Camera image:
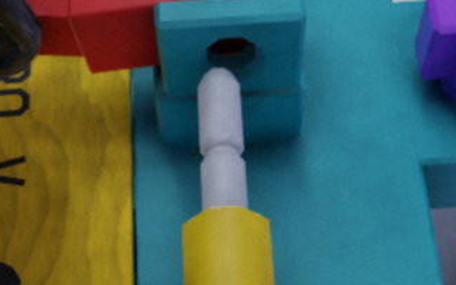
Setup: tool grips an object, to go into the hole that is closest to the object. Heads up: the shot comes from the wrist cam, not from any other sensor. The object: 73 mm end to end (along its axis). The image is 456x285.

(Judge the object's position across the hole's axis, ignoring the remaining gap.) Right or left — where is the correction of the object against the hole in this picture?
Right
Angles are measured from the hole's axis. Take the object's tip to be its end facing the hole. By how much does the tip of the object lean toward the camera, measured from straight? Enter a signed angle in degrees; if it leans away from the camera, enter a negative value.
-3°
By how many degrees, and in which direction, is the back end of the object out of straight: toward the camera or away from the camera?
3°, toward the camera
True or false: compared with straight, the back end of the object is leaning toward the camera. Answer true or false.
true
